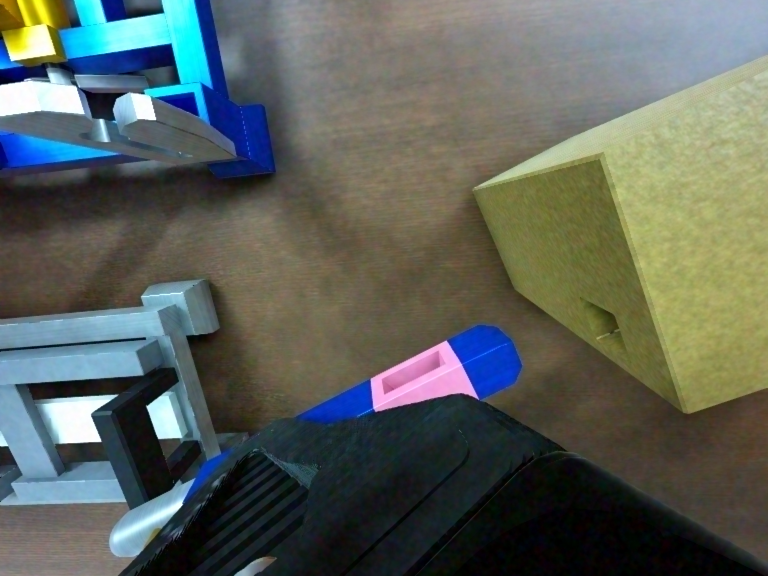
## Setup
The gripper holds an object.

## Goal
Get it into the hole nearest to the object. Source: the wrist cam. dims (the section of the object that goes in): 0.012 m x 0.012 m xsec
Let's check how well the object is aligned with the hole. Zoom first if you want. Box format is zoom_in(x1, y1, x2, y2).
zoom_in(370, 80, 740, 450)
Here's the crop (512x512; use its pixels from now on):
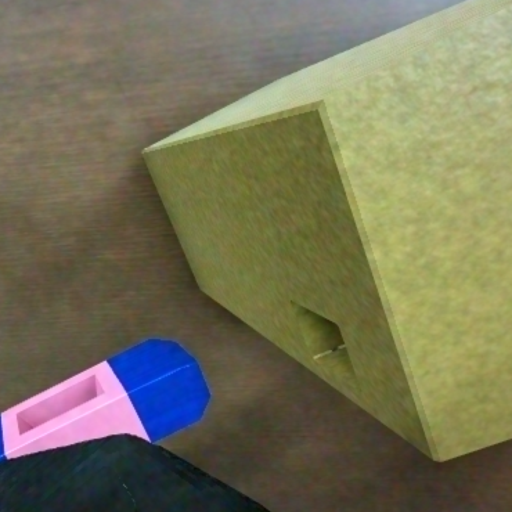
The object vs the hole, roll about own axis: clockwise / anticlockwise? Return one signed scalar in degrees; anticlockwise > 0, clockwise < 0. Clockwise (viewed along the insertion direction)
-7
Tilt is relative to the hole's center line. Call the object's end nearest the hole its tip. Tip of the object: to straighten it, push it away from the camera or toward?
Toward
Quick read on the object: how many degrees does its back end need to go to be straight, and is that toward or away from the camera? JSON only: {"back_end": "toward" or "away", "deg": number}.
{"back_end": "away", "deg": 6}
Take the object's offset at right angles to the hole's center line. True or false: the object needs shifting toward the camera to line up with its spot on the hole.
False
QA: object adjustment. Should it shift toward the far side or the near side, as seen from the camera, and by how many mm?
Far side, 4.9 mm
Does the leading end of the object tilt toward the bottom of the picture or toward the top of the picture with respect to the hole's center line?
up
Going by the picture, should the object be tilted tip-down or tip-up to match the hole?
tip-down
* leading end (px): [193, 367]
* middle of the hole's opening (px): [323, 343]
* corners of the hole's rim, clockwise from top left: [289, 299], [337, 324], [362, 393], [312, 358]
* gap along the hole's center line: 22.6 mm
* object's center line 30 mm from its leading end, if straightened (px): [46, 428]
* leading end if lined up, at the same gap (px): [203, 391]
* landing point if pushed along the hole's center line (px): [318, 316]
